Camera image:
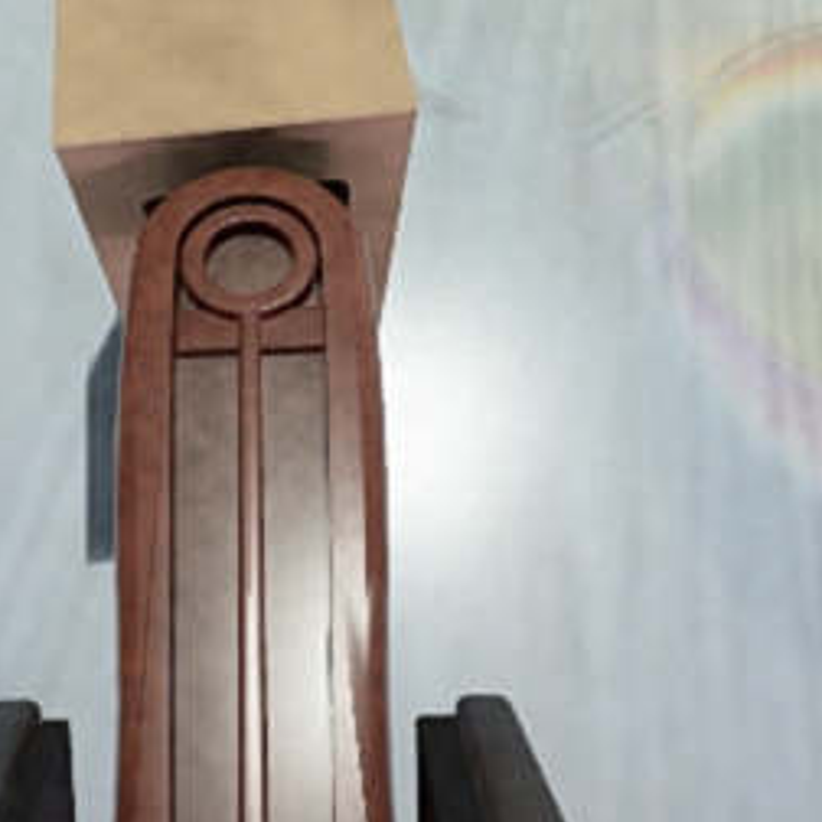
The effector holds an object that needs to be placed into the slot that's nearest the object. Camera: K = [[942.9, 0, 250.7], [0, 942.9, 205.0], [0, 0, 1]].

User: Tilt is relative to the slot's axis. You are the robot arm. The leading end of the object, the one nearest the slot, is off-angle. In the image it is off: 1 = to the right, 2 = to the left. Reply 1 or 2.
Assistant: 1

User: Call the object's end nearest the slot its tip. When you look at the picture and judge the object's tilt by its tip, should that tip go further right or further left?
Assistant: The tip should go further left.

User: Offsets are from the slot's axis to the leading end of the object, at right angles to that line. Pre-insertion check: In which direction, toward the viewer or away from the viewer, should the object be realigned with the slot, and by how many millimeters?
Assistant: Away from the viewer, 13.5 mm

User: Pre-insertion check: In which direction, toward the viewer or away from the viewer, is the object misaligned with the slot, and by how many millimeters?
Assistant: Toward the viewer, 13.5 mm

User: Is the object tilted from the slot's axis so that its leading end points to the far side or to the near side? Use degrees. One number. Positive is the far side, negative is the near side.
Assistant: 8

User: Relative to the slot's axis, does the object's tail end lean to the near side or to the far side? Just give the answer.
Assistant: Near side

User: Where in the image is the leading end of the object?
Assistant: (249, 186)

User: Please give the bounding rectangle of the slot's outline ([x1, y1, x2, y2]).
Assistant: [140, 177, 350, 240]

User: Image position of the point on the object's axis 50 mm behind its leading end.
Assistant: (251, 588)

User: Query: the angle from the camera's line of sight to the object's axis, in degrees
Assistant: 50°

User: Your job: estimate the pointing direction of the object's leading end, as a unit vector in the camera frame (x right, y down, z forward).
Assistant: [-0.01, -0.78, 0.62]

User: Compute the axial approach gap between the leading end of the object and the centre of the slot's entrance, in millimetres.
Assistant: 4.6 mm

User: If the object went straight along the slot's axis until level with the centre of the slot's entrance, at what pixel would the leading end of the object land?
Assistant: (246, 157)

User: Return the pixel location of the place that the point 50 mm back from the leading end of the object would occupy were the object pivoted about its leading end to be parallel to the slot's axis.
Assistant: (293, 601)

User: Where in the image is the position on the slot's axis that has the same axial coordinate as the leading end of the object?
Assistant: (250, 238)
